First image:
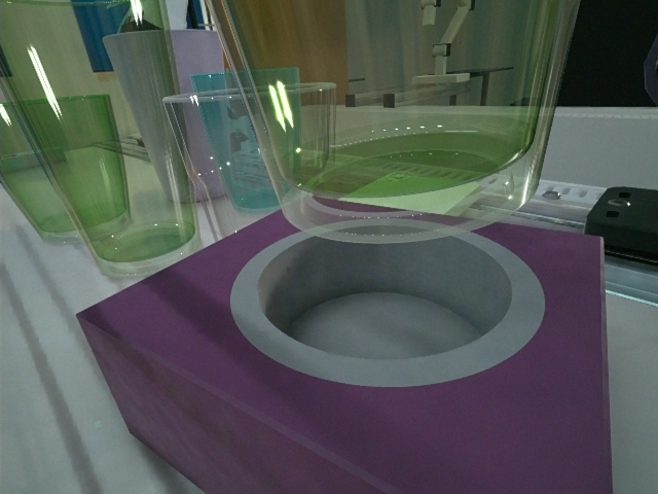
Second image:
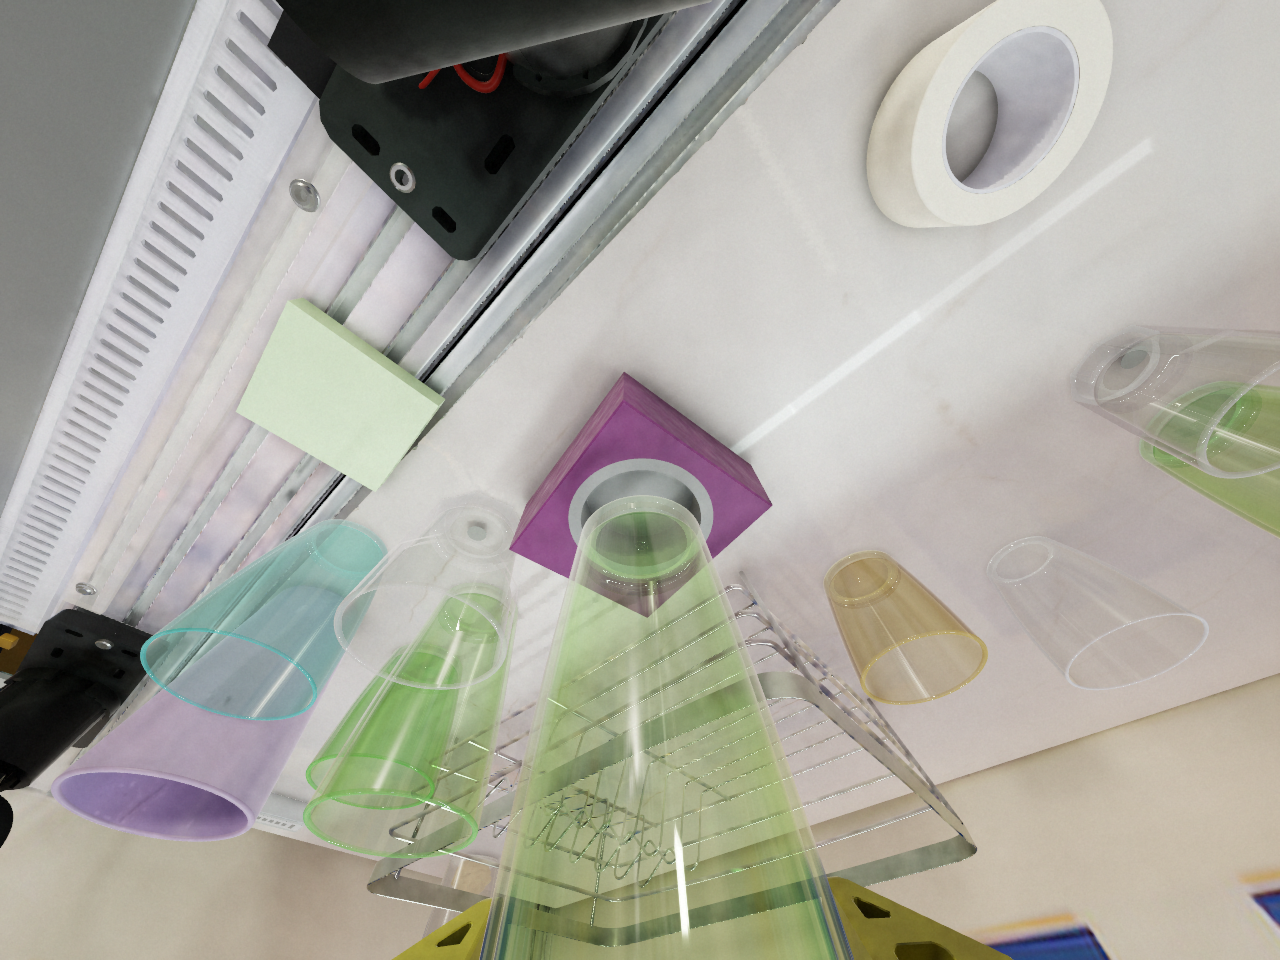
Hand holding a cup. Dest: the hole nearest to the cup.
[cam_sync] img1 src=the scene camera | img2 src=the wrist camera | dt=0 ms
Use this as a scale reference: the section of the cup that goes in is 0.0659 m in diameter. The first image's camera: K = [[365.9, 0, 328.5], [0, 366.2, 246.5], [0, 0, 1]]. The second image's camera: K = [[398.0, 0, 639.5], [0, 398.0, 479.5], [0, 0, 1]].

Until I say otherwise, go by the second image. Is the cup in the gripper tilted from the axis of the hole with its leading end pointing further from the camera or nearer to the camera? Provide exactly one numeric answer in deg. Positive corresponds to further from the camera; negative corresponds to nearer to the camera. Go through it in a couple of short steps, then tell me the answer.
If it were straight, the cup would be seen about 40° from end-on
It's seen about 45° from end-on
Its tail end leans 45 - 40 = 5° further from the camera, so its leading end points nearer to the camera
=> -5
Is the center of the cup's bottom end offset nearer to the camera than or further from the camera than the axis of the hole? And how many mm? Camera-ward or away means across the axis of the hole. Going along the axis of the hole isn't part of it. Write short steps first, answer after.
The second image: leading end at (641, 540), hole at (641, 522)
The first image: leading end at (400, 189), hole at (378, 272)
Let g be the gap along the axis, d the offset away from the second image's camera, and s the offset to the right in the second image
s ≈ -0.4 mm
In the second image it looks 9.2 mm out along the axis: 0.61 g + 0.79 d = 9.2
In the first image it looks 20.8 mm out along the axis: 0.86 g - 0.11 d - 0.49 s = 20.8
Solving: g = 23.2 mm, d = -6.2 mm
=> 6.2 mm nearer
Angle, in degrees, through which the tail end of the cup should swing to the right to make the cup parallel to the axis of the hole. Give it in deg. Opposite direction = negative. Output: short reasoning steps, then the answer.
Leading end at (641, 540)
50 mm back along its center line: (646, 630)
If it were straight, that would be at (644, 623)
The difference has a component of 1.1 px to the right
At about 2.52 px/mm, that's 1.1 / 2.52 = 0.4 mm
Its tail end leans asin(0.4 / 50) = 0° that way
=> 0
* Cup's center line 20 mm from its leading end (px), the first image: (394, 105)
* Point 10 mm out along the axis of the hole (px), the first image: (377, 240)
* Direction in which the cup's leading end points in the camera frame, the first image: [0.16, 0.88, 0.45]
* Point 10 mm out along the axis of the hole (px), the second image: (641, 533)
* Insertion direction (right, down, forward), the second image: [-0.03, -0.52, 0.85]
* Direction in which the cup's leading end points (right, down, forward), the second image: [-0.04, -0.60, 0.80]
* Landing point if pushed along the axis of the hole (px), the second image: (639, 513)
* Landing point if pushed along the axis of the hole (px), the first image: (399, 269)
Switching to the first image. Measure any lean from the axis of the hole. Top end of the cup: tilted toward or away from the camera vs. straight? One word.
toward
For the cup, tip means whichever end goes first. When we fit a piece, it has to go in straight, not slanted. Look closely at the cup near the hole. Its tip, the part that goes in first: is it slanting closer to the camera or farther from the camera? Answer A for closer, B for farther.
B
